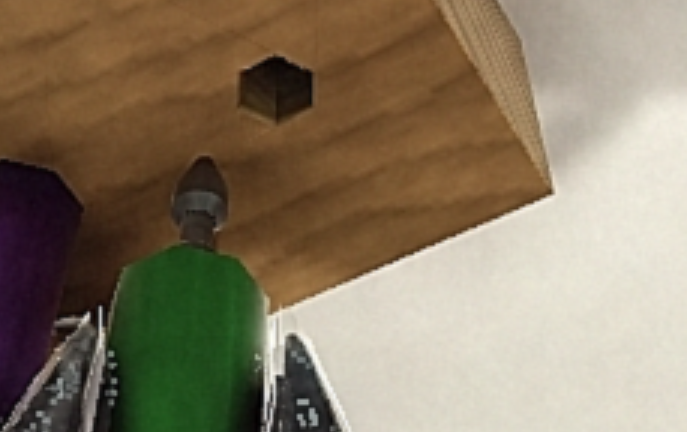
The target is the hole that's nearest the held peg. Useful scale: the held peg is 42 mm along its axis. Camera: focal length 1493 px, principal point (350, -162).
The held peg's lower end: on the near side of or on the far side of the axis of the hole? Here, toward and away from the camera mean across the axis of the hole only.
Far side
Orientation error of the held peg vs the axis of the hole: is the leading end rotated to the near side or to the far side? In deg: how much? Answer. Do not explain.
0 degrees
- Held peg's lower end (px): (204, 162)
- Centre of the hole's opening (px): (275, 90)
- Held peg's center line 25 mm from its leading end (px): (178, 398)
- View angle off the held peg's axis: 39 degrees
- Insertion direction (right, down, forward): [-0.02, -0.45, 0.89]
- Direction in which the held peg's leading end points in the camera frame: [-0.01, -0.45, 0.89]
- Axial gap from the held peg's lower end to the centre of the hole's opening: 4 mm
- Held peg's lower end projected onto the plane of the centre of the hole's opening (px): (207, 135)
